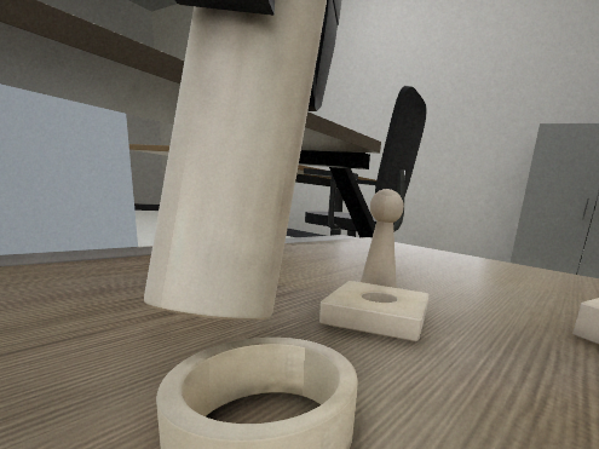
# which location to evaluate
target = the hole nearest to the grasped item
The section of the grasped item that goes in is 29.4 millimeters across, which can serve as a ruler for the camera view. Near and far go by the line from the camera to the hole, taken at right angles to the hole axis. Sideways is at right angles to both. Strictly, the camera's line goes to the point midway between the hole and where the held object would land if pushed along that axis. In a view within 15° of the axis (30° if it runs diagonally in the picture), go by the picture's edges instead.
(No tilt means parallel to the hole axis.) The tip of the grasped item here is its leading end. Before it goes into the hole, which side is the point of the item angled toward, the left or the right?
It's angled toward the left.

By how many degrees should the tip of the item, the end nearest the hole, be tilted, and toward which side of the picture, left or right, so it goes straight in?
10° to the right

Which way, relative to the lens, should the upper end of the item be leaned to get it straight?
Toward the lens

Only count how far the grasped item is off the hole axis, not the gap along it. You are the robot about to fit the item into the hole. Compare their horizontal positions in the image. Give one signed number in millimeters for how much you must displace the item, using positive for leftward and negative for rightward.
-11.8 mm

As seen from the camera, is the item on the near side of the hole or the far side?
far

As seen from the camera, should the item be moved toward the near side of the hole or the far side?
near
